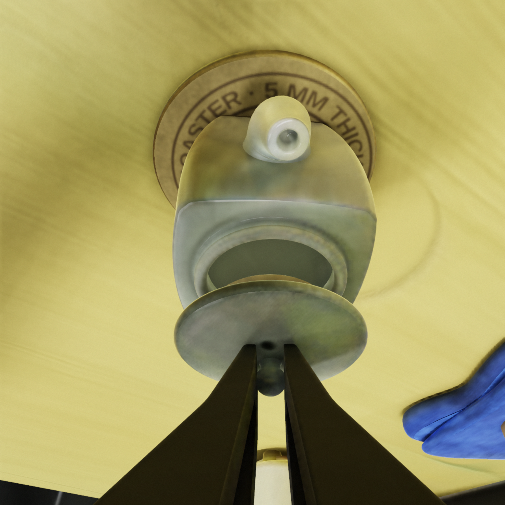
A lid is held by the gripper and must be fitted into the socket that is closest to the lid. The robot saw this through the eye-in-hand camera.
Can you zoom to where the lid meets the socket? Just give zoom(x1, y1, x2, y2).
zoom(100, 190, 360, 450)
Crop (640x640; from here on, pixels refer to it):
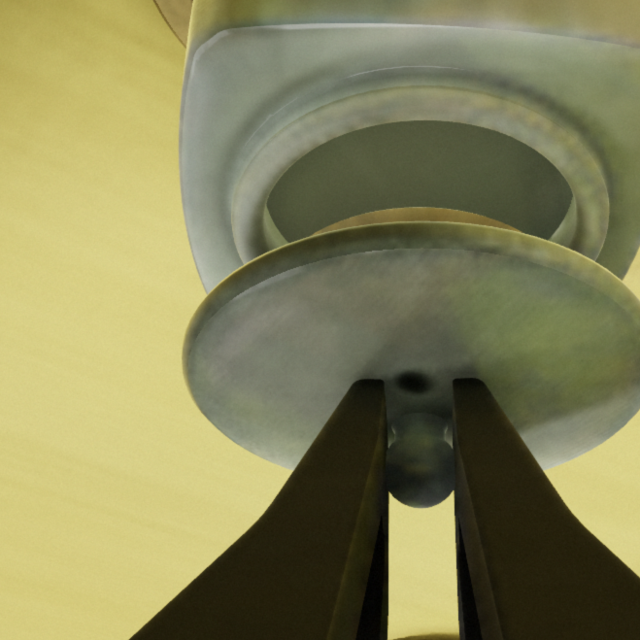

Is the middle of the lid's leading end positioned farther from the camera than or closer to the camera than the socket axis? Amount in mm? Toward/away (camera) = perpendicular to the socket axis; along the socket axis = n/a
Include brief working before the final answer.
Leading end at [417, 297], socket at [420, 239]
Gap along the axis ≈ 6.7 mm
Pushed straight in, it lands at [416, 255]
Its miss has a component of 15.9 px farther from the camera
Scale that way ≈ 4.97 px/mm
Offset = 15.9 / 4.97 = 3.2 mm
Final answer: 3.2 mm farther

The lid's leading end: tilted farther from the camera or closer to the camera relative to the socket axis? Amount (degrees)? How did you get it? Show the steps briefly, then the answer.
Leading end at [417, 297]
20 mm back along its center line: [420, 445]
If it were straight, that would be at [421, 442]
The difference has a component of 3.1 px farther from the camera
At about 4.52 px/mm, that's 3.1 / 4.52 = 0.7 mm
Its tail end leans asin(0.7 / 20) = 2° that way, so its leading end points closer to the camera
Final answer: 2 degrees closer
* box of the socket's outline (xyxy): [260, 125, 582, 332]
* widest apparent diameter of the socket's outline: 322 px
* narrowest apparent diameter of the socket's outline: 207 px
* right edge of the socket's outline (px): [583, 235]
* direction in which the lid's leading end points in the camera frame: [0.01, -0.73, 0.68]
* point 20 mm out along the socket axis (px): [424, 374]
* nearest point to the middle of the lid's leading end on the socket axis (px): [422, 281]
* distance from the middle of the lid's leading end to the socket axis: 3.3 mm
